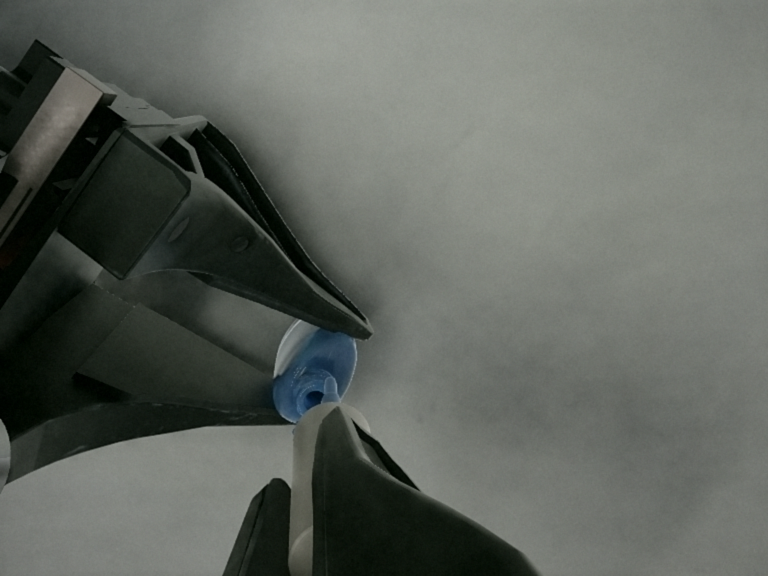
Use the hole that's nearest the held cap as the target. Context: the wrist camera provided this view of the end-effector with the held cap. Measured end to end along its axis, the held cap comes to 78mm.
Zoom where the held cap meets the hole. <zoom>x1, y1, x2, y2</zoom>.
<zoom>250, 300, 400, 450</zoom>
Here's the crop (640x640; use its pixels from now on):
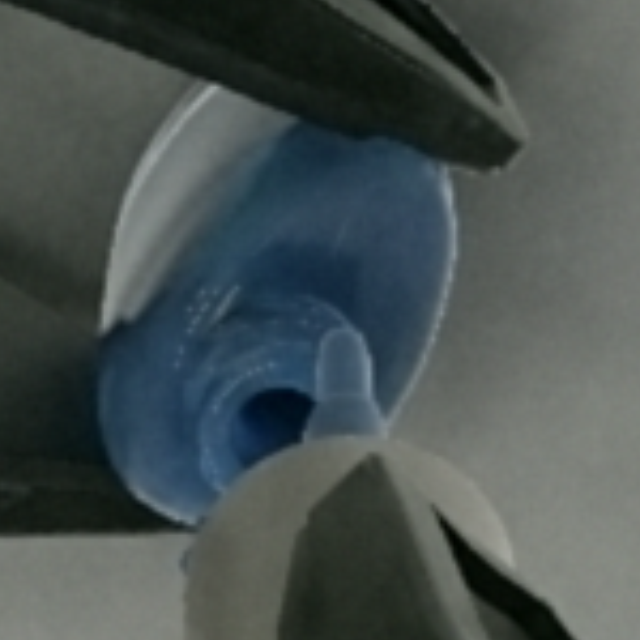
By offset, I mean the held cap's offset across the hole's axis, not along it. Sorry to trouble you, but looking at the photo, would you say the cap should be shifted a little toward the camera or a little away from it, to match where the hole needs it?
away
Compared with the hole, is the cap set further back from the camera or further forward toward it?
Further forward
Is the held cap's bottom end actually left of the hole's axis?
no
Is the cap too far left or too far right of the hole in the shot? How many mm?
Right, 4.1 mm
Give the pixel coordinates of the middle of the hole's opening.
[280, 434]
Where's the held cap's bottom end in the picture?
[342, 339]
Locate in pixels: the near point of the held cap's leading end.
[341, 318]
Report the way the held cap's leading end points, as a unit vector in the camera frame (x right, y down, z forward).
[-0.09, -0.23, 0.97]
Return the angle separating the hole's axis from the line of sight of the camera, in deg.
23°
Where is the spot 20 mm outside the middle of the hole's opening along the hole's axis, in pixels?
[281, 571]
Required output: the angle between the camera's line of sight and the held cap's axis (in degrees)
21°
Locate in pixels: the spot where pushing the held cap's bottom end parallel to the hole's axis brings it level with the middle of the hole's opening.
[340, 300]
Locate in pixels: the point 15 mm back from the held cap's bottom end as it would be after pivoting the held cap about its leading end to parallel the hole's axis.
[348, 436]
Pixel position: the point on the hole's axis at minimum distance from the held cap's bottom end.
[281, 478]
